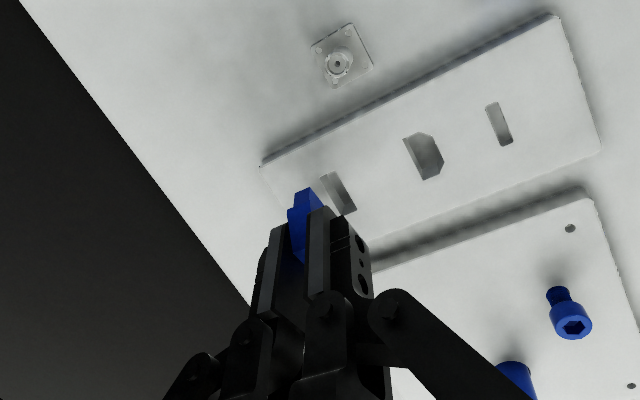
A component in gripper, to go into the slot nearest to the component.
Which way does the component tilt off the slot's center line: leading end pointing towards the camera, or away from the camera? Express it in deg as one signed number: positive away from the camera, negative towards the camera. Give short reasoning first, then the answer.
If it were straight, the component would be seen about 30° from end-on
It's seen about 43° from end-on
Its rear end leans 43 - 30 = 13° away from the camera, so its leading end points towards the camera
So: -13
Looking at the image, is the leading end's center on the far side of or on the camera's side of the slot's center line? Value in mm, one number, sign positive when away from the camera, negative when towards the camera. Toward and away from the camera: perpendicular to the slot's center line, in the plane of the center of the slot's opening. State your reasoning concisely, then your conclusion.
Leading end at (314, 205), slot at (338, 194)
Gap along the axis ≈ 10.2 mm
Pushed straight in, it lands at (319, 194)
Its miss has a component of 6.0 px away from the camera
Scale that way ≈ 2.19 px/mm
Offset = 6.0 / 2.19 = 2.7 mm
So: 2.7
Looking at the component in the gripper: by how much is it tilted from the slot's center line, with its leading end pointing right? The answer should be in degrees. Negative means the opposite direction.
-11
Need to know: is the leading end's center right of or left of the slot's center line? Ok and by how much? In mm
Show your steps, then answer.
Leading end at (314, 205), slot at (338, 194)
Gap along the axis ≈ 10.2 mm
Pushed straight in, it lands at (319, 194)
Its miss has a component of 18.3 px left
Scale that way ≈ 2.47 px/mm
Offset = 18.3 / 2.47 = 7.4 mm
So: Left, 7.4 mm
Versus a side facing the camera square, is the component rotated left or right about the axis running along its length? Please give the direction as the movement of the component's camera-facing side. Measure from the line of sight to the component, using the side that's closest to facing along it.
Left
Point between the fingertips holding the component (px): (312, 246)
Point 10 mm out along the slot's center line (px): (335, 205)
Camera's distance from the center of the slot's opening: 17.2 cm
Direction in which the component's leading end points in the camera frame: [0.03, -0.67, 0.74]
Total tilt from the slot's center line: 16 degrees
